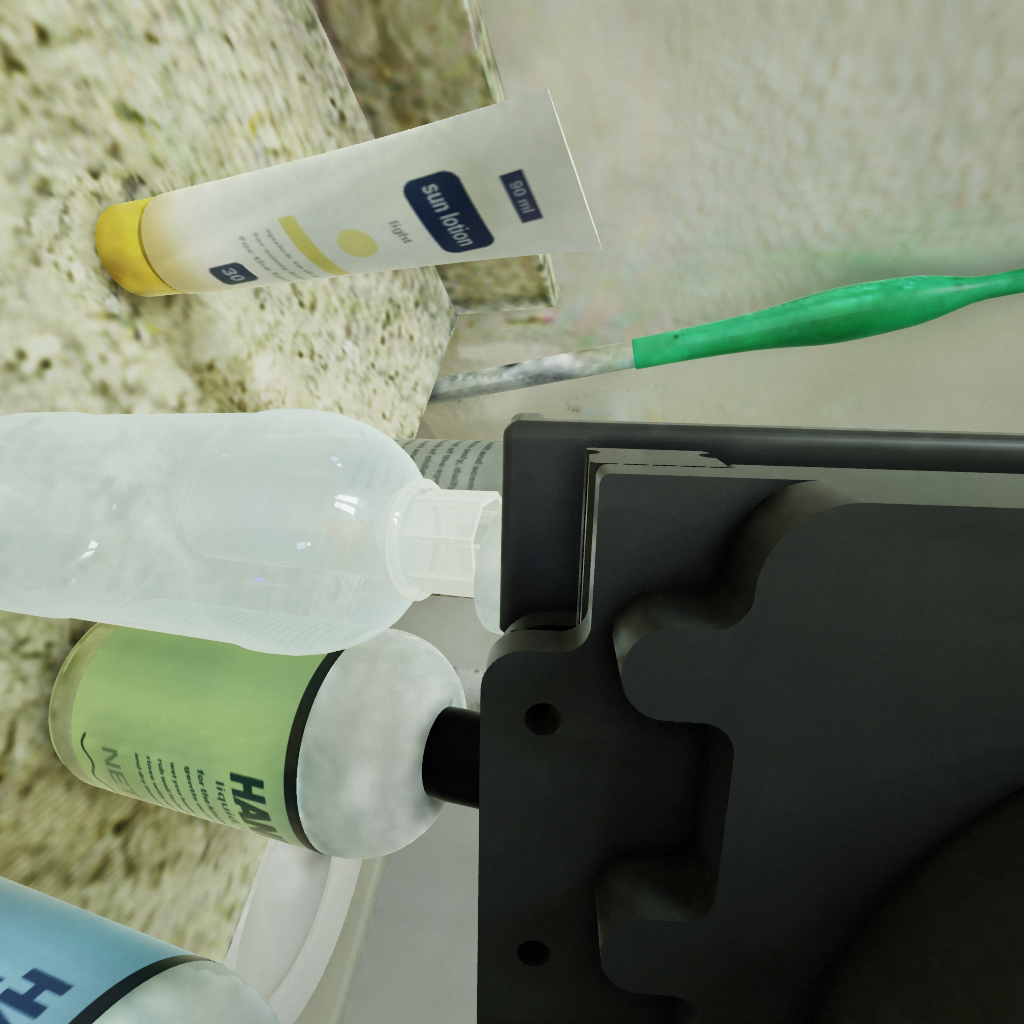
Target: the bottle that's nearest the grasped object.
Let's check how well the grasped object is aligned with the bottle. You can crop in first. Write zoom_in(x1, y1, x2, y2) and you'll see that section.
zoom_in(360, 460, 620, 720)
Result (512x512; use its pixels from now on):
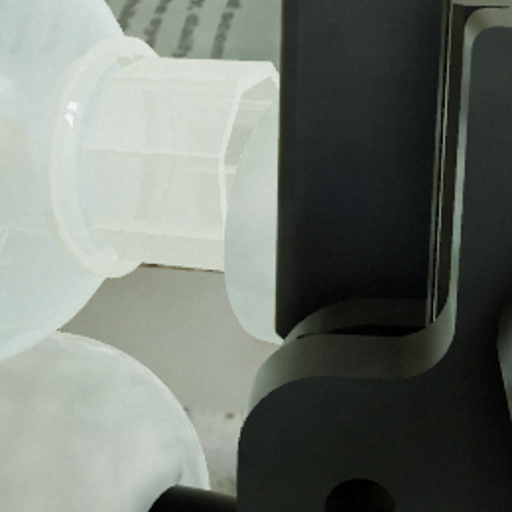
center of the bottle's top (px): (261, 166)
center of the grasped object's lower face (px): (293, 208)
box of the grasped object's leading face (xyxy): [222, 77, 353, 340]
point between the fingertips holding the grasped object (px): (386, 183)
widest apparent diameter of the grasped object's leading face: 266 px
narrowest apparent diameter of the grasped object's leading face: 122 px
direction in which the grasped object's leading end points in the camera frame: [-0.87, -0.14, 0.47]
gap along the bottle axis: 4.4 mm
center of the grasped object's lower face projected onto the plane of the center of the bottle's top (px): (256, 205)
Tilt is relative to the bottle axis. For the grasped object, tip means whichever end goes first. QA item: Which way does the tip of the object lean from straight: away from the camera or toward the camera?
The tip leans 6.6° away from the camera.
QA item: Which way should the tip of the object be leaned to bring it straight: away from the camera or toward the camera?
The tip should be leaned 6.6° toward the camera.
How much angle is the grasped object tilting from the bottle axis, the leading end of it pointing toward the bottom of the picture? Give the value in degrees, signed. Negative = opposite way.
-6.2
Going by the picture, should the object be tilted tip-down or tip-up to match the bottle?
tip-down
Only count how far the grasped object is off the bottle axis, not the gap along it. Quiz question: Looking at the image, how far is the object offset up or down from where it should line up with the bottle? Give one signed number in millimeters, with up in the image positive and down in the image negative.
-4.4 mm
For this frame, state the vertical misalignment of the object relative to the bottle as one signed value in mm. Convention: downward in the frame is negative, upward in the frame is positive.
-4.4 mm
